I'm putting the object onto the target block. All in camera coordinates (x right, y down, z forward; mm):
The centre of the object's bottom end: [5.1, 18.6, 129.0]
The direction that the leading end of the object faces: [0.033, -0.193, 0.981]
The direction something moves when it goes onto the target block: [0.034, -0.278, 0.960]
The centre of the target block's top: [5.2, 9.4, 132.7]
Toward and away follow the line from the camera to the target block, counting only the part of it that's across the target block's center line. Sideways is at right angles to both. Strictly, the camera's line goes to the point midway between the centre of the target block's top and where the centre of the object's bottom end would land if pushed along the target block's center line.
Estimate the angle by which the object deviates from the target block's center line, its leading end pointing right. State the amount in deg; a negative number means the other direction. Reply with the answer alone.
0
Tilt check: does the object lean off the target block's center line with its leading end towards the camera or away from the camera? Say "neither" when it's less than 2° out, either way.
away
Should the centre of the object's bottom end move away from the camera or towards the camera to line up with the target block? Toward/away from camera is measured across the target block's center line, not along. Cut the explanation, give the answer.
towards
